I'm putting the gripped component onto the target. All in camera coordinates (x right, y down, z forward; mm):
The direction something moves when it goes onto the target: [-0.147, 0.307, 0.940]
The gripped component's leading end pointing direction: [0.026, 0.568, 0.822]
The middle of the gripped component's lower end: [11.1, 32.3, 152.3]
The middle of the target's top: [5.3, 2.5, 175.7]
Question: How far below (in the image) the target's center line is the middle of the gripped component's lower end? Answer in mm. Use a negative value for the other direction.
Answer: 36

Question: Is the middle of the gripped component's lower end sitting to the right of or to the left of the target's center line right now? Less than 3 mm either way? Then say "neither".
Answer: Right

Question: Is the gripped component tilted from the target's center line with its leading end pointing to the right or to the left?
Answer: Right

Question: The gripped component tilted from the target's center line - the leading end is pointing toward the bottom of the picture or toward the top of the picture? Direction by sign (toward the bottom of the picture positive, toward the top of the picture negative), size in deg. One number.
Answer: 17
